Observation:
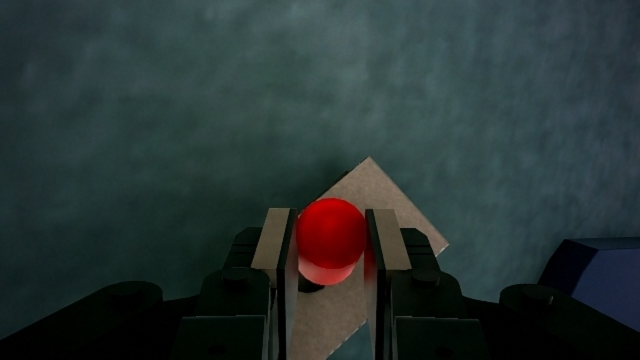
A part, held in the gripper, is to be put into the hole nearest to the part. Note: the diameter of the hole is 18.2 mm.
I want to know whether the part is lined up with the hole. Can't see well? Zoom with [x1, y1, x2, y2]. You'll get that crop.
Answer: [270, 190, 410, 330]
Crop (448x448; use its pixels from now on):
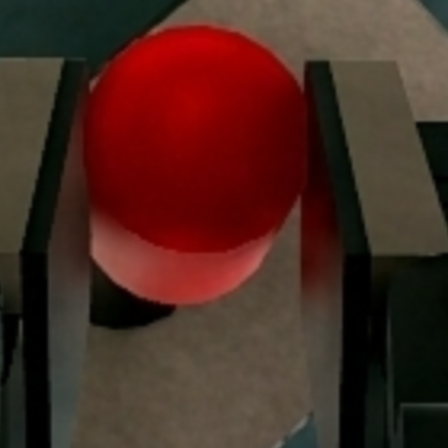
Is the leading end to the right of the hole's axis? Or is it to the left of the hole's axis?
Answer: right
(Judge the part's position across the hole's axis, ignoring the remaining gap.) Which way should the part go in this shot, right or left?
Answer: It should go left.
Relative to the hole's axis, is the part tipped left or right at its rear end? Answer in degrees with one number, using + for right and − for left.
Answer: -3.6
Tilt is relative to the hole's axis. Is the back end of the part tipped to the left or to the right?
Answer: left
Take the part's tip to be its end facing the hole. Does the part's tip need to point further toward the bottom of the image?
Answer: No
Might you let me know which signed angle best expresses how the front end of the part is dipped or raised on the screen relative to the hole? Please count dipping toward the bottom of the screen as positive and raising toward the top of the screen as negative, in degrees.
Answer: +1.5°
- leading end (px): [177, 206]
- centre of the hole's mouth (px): [120, 236]
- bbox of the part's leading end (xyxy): [77, 109, 276, 307]
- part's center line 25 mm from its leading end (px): [195, 144]
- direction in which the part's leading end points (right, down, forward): [-0.05, 0.30, 0.95]
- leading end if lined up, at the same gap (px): [145, 195]
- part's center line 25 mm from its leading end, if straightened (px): [216, 153]
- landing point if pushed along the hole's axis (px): [148, 246]
